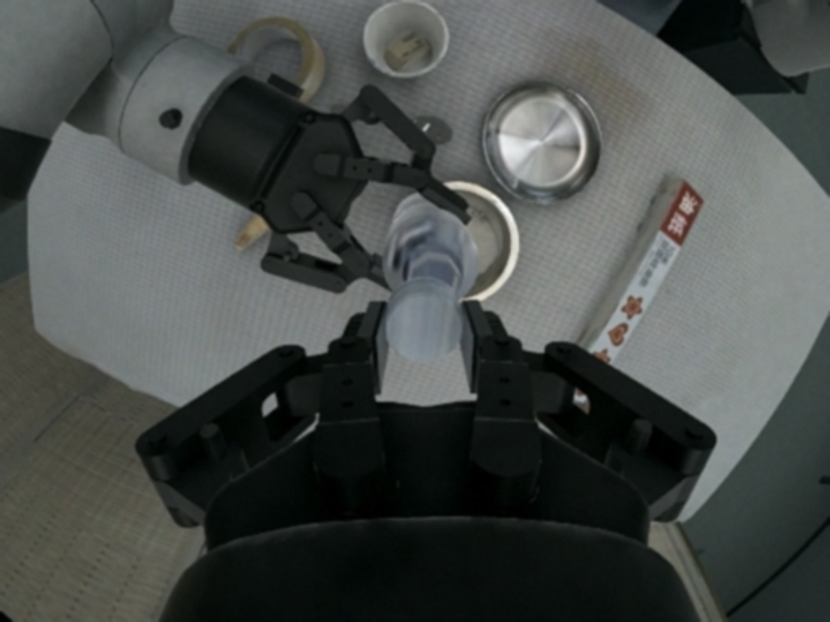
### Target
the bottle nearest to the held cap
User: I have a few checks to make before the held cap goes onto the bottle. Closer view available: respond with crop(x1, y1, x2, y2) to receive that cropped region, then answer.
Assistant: crop(370, 200, 540, 370)
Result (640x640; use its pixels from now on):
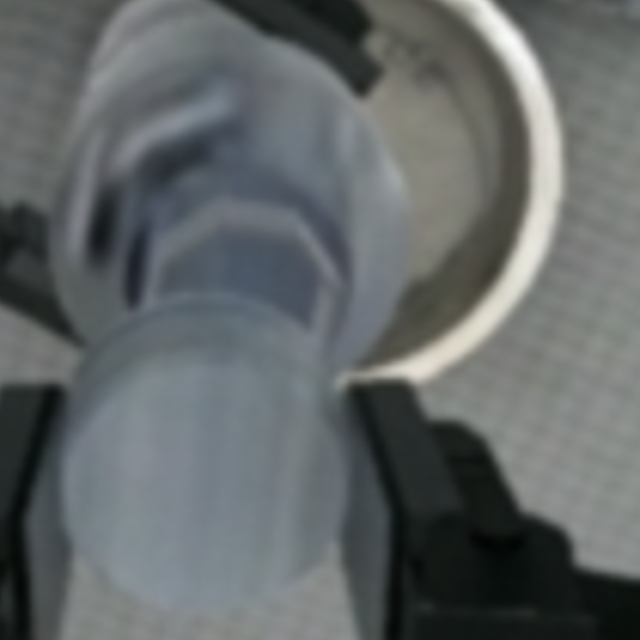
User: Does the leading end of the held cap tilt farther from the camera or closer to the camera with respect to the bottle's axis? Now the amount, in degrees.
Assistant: Closer, 3 degrees
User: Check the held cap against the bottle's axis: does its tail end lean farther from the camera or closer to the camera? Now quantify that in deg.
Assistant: Farther, 3 degrees
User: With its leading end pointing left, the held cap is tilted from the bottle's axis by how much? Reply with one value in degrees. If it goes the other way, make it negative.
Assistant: -1
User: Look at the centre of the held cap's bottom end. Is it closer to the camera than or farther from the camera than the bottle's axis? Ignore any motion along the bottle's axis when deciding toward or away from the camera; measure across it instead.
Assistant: Farther
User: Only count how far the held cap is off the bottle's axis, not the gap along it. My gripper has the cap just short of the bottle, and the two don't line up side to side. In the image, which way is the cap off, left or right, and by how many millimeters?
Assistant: Left, 6 mm
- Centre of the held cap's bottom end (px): (204, 422)
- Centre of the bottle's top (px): (244, 318)
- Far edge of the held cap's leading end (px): (218, 541)
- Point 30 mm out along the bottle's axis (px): (258, 408)
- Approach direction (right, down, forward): [0.00, -0.39, 0.92]
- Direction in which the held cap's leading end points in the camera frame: [0.01, -0.45, 0.89]
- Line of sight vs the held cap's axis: 27 degrees
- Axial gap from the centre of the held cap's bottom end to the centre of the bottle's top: 26 mm
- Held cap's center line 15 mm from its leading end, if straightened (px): (207, 479)
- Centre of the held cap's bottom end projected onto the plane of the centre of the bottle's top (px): (199, 343)
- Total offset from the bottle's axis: 7 mm
